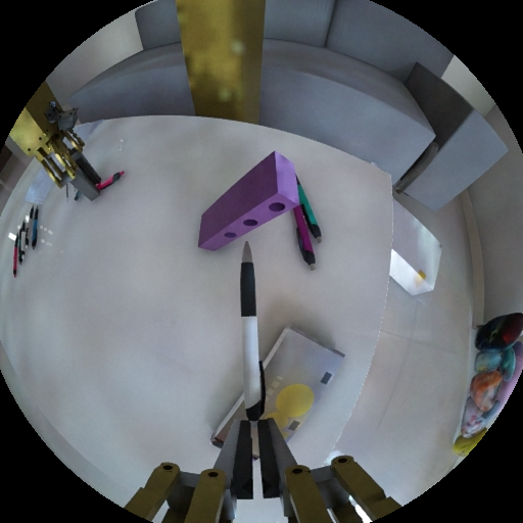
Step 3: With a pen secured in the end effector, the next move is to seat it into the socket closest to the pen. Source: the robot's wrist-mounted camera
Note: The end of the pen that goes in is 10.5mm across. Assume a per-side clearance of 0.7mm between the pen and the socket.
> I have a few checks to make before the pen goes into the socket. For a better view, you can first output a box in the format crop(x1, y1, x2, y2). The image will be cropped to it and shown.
crop(190, 190, 300, 300)
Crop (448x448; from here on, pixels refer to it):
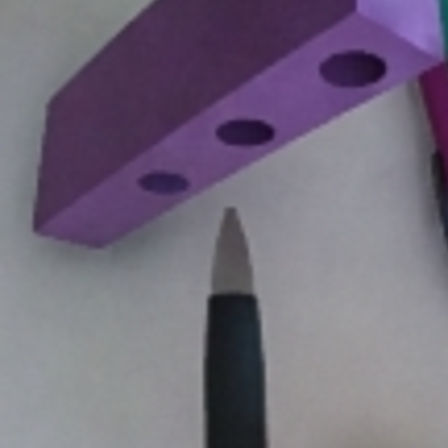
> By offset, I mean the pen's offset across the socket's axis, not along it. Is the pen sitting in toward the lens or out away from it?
in
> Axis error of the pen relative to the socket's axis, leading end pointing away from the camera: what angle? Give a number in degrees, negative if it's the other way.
0
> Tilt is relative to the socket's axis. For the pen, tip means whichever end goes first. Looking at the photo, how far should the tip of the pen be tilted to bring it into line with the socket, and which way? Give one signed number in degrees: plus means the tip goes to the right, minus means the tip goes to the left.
2°
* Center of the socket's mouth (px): x=245, y=133
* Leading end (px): x=230, y=208
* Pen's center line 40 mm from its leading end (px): x=235, y=426
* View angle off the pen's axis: 67°
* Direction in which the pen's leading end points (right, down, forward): [-0.04, -0.95, 0.30]
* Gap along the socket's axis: 18.6 mm
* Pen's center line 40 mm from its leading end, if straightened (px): x=228, y=426
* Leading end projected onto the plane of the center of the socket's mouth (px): x=232, y=120
